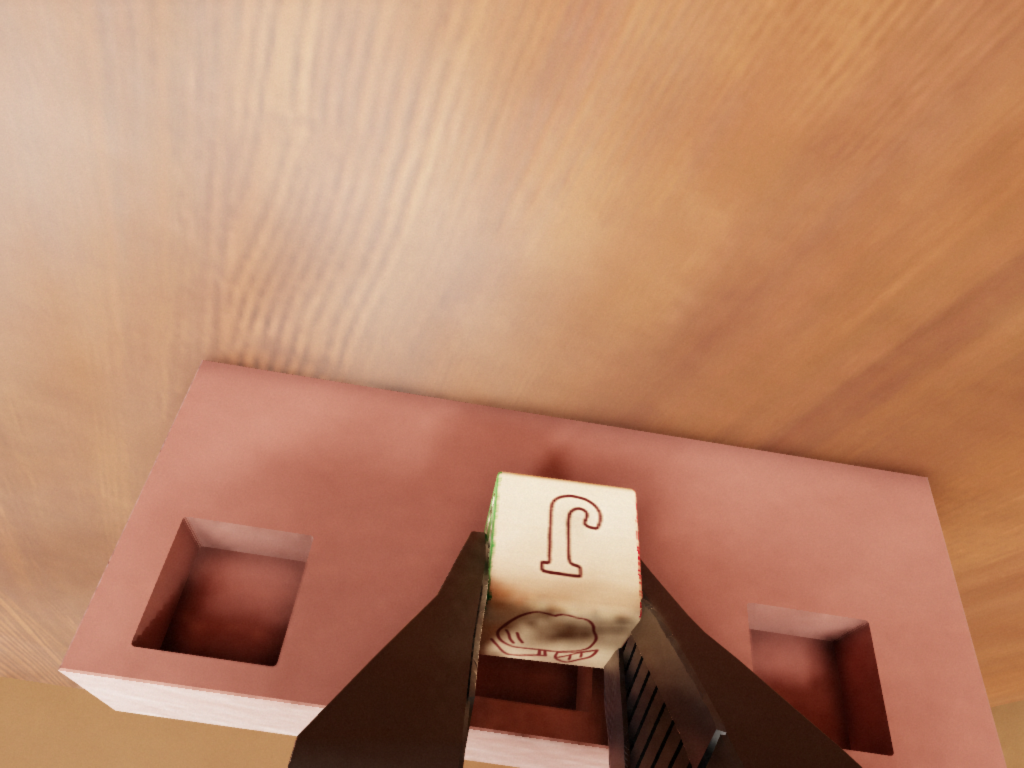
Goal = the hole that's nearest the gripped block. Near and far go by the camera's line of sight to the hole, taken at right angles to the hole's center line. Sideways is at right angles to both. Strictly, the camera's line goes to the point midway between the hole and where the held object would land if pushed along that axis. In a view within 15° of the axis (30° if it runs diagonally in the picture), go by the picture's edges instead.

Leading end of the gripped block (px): x=541, y=599
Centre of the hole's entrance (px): x=527, y=632
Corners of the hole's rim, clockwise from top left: x=469, y=559, x=595, y=578, x=591, y=712, x=450, y=692
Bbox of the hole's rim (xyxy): [450, 559, 595, 712]
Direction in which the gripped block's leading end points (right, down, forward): [-0.14, 0.64, 0.75]
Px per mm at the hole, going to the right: 4.4
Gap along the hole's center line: 3.8 mm
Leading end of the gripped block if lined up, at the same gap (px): x=529, y=627
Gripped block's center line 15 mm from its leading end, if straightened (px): x=553, y=575
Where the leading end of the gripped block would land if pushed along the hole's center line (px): x=539, y=605
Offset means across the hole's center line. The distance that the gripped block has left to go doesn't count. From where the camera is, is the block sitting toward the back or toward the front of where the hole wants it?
back
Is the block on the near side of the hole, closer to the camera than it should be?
No
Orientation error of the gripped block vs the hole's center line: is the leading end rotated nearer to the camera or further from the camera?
Nearer
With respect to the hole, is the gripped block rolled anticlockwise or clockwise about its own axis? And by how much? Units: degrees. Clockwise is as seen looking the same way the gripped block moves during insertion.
2° anticlockwise
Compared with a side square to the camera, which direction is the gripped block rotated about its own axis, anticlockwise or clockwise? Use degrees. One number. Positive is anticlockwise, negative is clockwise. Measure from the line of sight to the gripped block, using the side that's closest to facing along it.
19
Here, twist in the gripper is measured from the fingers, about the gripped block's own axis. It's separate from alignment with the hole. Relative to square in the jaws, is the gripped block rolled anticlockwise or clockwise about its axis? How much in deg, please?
1° anticlockwise
